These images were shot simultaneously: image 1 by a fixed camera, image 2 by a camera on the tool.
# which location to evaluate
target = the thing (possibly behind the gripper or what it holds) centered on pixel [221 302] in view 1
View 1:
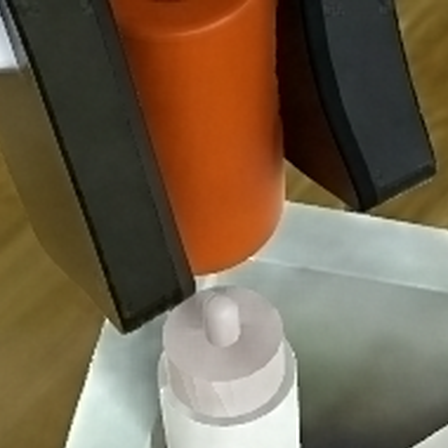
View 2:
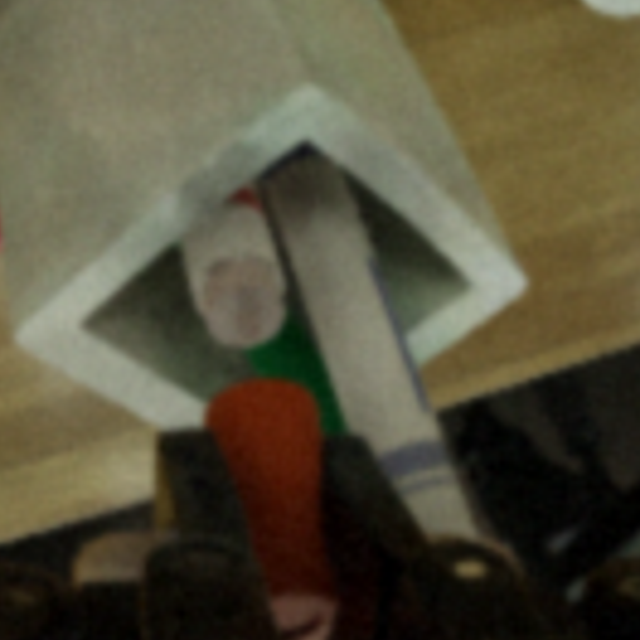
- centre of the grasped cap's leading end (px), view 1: (194, 202)
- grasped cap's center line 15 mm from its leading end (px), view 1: (186, 101)
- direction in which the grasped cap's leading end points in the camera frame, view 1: [0.20, 0.41, 0.89]
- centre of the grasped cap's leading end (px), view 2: (260, 414)
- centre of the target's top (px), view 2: (252, 341)
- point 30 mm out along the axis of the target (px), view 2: (299, 506)
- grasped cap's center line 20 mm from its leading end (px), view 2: (276, 535)
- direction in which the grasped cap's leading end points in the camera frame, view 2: [0.02, -0.73, 0.68]
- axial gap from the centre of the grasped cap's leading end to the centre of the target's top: 15.6 mm
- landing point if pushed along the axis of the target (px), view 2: (237, 332)
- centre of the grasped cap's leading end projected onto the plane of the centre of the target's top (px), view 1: (187, 296)
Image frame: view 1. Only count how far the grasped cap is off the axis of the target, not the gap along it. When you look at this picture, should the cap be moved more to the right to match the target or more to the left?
right
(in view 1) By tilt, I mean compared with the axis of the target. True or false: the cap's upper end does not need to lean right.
false
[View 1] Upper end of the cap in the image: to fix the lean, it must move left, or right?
right
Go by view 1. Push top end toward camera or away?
away
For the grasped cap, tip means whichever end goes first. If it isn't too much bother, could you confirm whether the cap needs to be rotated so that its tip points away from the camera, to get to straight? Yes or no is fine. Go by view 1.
No
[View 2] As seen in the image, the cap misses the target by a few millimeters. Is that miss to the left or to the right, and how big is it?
To the left, 1.8 mm
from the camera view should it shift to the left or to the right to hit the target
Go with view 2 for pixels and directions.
to the right
